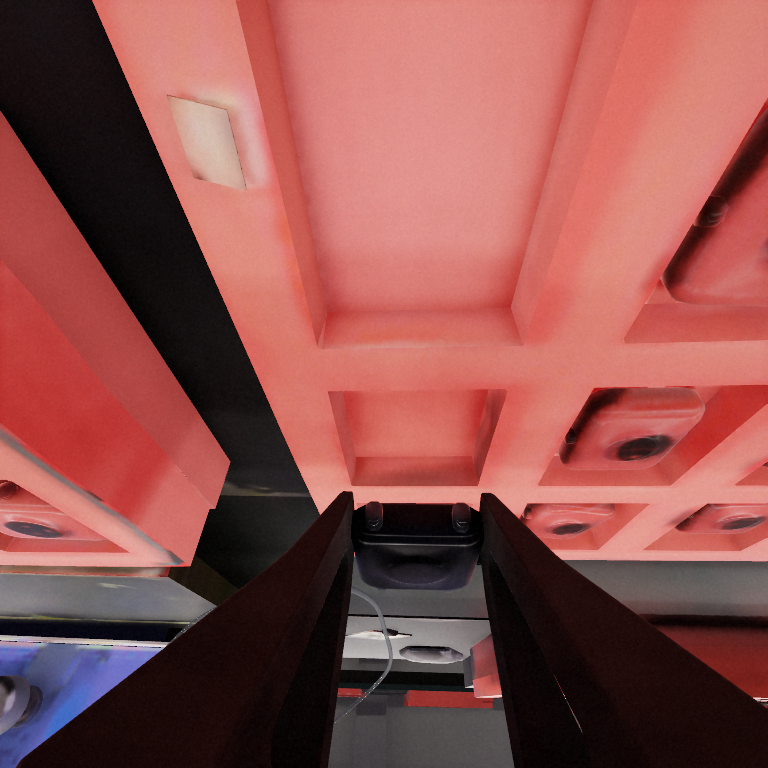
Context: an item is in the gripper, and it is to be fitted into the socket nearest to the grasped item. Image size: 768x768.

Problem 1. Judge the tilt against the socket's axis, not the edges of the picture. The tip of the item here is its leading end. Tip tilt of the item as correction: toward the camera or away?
As correction, the tip should be tilted 6° toward the camera.
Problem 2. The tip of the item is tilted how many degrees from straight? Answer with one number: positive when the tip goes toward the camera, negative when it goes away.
-6°
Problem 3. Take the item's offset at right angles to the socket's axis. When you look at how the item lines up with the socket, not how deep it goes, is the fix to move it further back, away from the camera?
No
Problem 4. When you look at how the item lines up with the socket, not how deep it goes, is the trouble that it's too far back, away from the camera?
Yes
